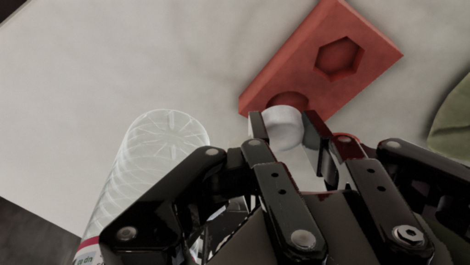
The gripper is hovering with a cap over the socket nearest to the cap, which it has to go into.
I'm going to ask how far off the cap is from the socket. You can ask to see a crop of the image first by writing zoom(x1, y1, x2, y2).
zoom(210, 40, 320, 150)
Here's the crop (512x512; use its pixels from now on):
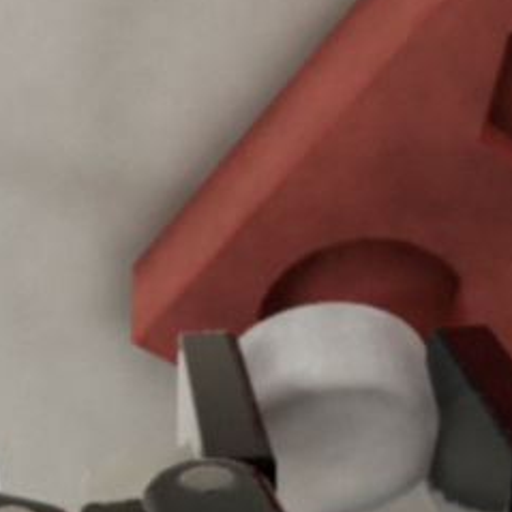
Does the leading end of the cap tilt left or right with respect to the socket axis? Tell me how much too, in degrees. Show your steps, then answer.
Leading end at (321,381)
10 mm back along its center line: (330,439)
If it were straight, that would be at (328,435)
The difference has a component of 1.3 px right
At about 8.21 px/mm, that's 1.3 / 8.21 = 0.2 mm
Its tail end leans asin(0.2 / 10) = 1° that way, so its leading end points left
So: 1 degree left
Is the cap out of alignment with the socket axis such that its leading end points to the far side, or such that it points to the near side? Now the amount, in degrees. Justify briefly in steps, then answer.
If it were straight, the cap would be seen about 42° from end-on
It's seen about 46° from end-on
Its tail end leans 46 - 42 = 4° to the far side, so its leading end points to the near side
So: 4 degrees to the near side
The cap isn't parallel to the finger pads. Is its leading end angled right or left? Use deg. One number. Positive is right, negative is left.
2
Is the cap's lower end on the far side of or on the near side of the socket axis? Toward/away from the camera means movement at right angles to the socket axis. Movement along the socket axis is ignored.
Near side
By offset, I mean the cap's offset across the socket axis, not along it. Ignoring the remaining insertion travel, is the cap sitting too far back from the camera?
No.
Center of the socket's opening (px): (361,324)
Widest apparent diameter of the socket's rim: 214 px
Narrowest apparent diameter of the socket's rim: 161 px
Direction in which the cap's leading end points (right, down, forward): [-0.01, -0.74, 0.67]
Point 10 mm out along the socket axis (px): (369,372)
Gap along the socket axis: 15.3 mm
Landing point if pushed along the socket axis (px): (312,306)
